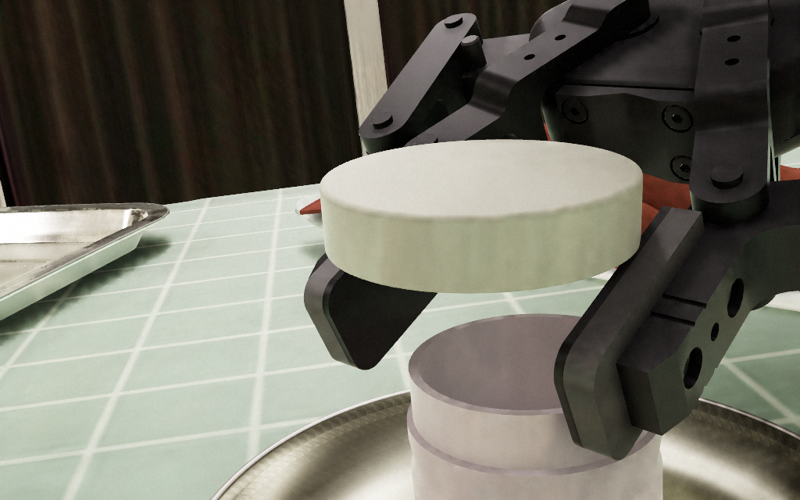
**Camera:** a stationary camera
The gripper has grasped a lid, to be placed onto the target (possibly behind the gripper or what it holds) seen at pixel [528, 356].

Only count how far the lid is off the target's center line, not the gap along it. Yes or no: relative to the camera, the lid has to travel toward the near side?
No
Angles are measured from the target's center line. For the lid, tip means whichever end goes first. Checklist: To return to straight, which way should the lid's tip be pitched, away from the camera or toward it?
The tip should be pitched 1.8° toward the camera.
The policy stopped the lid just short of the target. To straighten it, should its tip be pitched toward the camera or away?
Its tip should be pitched toward the camera.
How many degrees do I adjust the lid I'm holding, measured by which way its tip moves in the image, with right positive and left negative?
2.8°
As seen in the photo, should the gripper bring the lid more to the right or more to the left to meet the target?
It should bring it more to the right.
